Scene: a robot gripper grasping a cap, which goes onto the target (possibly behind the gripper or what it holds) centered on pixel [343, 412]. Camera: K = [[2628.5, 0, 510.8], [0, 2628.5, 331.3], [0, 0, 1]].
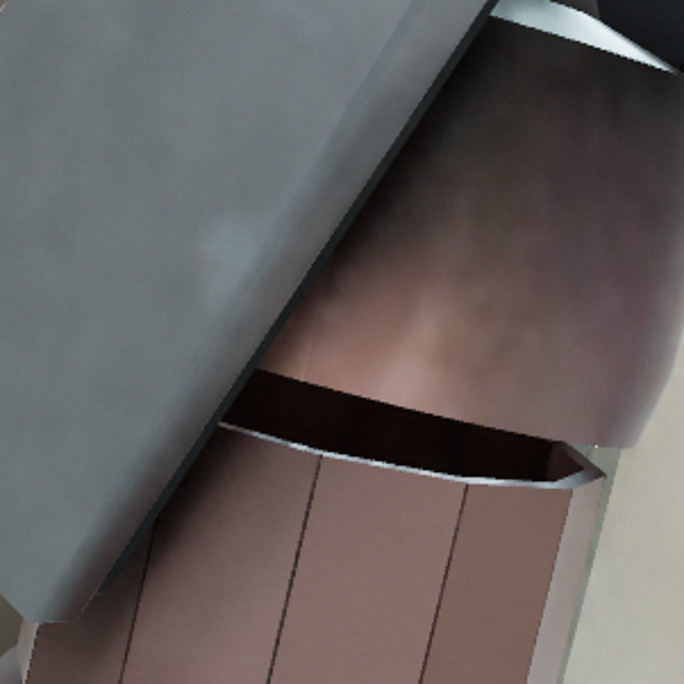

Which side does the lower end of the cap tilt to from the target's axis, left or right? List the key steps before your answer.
Lower end at [351, 368]
10 mm back along its center line: [391, 218]
If it were straight, that would be at [386, 218]
The difference has a component of 4.7 px right
At about 15.53 px/mm, that's 4.7 / 15.53 = 0.3 mm
Its top leans asin(0.3 / 10) = 2° that way, so its lower end points left
Answer: left
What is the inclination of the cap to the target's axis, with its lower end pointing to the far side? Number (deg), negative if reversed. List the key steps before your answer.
If it were straight, the cap would be seen about 82° from end-on
It's seen about 86° from end-on
Its top leans 86 - 82 = 4° to the far side, so its lower end points to the near side
Answer: -4
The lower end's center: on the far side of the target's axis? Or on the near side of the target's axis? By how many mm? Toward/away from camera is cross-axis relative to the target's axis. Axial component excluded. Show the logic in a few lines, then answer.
Lower end at [351, 368], target at [343, 412]
Gap along the axis ≈ 2.9 mm
Pushed straight on, it lands at [342, 410]
Its miss has a component of 1.5 px to the far side
Scale that way ≈ 2.41 px/mm
Offset = 1.5 / 2.41 = 0.6 mm
Answer: 0.6 mm to the far side
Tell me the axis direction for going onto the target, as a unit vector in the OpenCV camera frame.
[-0.23, 0.97, 0.11]
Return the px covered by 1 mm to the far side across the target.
2.4
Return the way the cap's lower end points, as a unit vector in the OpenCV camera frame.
[-0.26, 0.97, 0.05]
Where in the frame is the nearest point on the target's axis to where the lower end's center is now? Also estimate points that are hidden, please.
[353, 369]
